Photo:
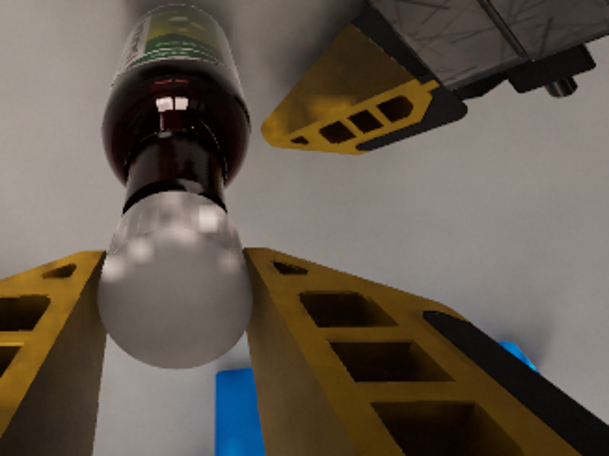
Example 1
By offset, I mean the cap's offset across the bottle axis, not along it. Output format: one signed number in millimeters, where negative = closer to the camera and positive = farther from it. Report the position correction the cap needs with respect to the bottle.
-2.7

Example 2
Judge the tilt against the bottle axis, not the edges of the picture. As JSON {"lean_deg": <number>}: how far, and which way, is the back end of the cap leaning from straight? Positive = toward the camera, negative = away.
{"lean_deg": 19}

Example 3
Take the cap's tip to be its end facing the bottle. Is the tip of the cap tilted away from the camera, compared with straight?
Yes
